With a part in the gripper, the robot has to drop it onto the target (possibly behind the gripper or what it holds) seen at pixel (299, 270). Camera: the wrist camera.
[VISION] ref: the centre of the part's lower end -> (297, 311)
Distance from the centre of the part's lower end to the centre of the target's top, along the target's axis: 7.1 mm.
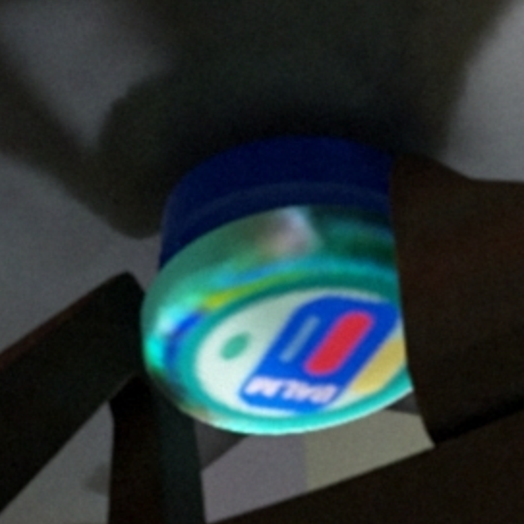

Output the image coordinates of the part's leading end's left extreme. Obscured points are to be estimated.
(143, 330)
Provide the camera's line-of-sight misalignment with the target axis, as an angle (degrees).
56 deg
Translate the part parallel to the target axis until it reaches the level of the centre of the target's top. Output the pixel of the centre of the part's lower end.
(294, 263)
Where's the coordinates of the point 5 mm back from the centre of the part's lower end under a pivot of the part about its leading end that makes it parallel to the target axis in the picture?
(299, 348)
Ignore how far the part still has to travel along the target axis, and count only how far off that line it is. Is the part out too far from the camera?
No
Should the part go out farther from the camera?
Yes
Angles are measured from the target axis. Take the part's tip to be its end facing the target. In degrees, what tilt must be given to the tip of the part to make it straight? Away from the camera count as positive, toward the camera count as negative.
-5°
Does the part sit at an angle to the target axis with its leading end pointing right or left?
left
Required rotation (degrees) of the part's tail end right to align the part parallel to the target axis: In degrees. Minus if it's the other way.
-7
